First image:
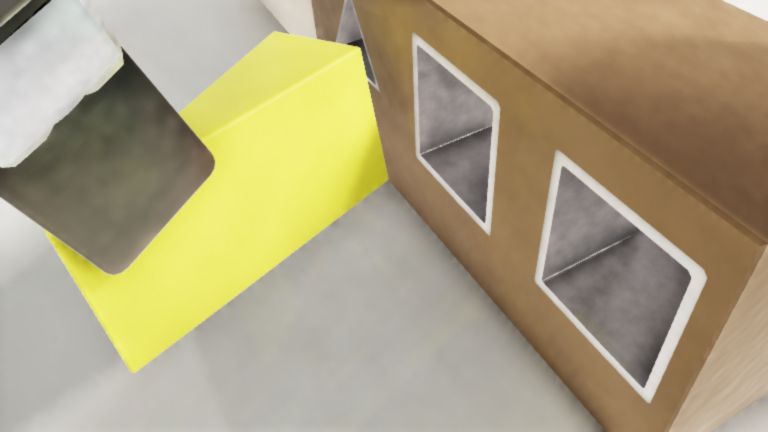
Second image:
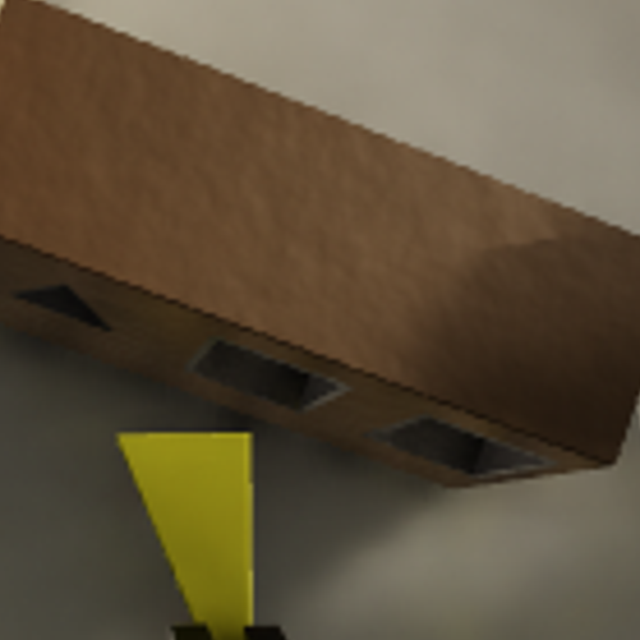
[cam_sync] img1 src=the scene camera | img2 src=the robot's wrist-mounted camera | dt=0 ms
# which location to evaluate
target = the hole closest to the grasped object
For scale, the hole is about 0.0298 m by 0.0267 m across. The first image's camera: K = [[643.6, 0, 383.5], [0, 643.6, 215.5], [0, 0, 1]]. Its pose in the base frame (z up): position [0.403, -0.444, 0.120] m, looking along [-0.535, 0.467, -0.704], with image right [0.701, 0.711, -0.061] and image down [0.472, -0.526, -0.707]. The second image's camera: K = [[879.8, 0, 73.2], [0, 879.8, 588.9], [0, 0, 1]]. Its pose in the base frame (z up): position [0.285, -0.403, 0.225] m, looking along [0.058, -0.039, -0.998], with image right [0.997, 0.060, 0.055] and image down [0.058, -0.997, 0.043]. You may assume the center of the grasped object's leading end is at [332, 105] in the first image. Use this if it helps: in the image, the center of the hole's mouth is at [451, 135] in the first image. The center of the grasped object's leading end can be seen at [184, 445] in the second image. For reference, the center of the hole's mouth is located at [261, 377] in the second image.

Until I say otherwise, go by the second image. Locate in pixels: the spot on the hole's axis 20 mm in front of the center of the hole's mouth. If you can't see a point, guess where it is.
[230, 465]
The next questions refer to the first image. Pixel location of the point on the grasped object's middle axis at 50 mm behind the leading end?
[109, 240]
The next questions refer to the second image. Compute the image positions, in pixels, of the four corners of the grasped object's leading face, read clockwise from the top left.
[115, 434], [250, 431], [243, 454], [128, 456]
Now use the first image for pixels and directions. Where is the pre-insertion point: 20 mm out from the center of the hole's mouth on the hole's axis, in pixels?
[366, 169]
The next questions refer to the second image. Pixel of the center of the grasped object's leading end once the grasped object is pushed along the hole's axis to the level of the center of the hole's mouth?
[217, 349]
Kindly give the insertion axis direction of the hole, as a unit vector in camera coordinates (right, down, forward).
[0.33, -0.94, -0.02]
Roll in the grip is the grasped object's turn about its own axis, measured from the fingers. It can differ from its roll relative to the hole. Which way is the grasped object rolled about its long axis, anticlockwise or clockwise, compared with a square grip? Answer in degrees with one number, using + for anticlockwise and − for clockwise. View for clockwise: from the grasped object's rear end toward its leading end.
8.5
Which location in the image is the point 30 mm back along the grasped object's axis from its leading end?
[183, 591]
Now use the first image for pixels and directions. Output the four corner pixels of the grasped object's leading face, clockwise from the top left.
[274, 30], [361, 45], [390, 179], [309, 151]
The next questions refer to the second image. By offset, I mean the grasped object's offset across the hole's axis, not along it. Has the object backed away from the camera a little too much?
No
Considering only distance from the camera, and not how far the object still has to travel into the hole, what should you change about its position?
Move it farther from the camera
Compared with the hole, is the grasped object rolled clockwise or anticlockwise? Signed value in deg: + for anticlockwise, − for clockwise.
12.0
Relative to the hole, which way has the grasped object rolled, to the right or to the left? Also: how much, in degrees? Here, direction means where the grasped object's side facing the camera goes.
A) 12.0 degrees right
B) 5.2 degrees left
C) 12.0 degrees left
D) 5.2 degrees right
C
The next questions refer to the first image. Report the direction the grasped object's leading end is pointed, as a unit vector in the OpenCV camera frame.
[0.67, -0.52, 0.52]
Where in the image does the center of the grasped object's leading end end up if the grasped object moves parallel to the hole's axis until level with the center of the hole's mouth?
[420, 73]
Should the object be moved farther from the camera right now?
No
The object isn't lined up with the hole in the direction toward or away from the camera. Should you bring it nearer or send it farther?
Nearer
